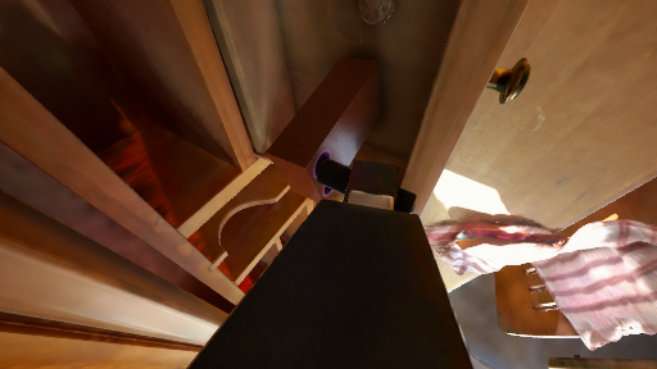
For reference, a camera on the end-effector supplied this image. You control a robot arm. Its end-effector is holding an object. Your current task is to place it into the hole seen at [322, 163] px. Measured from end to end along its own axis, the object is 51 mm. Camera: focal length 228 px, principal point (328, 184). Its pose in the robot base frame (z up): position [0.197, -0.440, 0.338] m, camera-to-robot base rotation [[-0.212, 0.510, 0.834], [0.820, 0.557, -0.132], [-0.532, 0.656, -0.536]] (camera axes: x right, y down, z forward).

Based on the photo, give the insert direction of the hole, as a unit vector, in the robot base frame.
[0.35, -0.94, 0.00]
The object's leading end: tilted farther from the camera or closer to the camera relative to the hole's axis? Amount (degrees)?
closer, 4.7°
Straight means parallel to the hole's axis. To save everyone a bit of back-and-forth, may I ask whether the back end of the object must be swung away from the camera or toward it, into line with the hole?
Toward
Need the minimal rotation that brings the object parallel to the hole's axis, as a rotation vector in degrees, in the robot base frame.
[2, 1, 4]
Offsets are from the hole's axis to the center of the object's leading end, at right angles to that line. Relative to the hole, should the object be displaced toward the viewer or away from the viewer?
Away from the viewer
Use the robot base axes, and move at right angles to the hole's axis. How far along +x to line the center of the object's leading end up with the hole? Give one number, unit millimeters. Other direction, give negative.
3.9
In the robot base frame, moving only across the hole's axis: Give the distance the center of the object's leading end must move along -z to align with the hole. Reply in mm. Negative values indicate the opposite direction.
7.9
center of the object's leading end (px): (322, 170)
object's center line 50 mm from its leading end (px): (413, 206)
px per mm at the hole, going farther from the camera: 0.8
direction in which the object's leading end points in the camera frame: [-0.87, -0.36, 0.34]
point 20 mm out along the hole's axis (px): (352, 175)
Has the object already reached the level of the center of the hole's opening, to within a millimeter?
no
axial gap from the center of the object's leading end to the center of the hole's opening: 5.6 mm
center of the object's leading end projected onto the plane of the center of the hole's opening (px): (314, 166)
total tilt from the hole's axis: 4.7°
